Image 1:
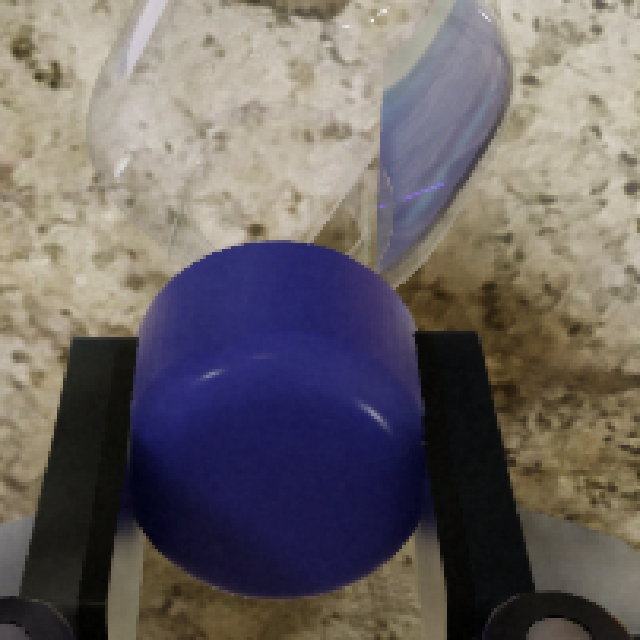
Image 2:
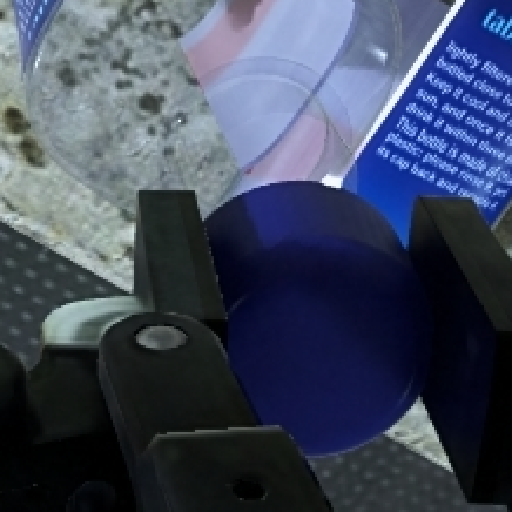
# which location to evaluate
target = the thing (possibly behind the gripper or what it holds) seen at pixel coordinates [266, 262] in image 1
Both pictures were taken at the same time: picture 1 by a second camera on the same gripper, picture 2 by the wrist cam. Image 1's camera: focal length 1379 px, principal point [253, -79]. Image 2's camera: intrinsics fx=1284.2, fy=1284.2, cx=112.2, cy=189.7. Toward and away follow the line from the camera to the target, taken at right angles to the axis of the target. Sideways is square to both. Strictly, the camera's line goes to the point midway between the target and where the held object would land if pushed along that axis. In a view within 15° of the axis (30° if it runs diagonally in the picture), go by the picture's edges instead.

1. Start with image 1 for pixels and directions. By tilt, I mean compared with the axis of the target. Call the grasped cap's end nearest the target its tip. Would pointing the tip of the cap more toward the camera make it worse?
Yes
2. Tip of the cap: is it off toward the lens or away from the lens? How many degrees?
Toward the lens, 2°
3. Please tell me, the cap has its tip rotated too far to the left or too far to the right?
Too far to the left.
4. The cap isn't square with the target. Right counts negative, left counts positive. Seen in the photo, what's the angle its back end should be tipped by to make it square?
5°
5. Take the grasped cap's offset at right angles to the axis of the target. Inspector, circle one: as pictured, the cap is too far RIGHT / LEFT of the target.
Right
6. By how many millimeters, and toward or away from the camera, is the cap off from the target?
2 mm toward the camera.
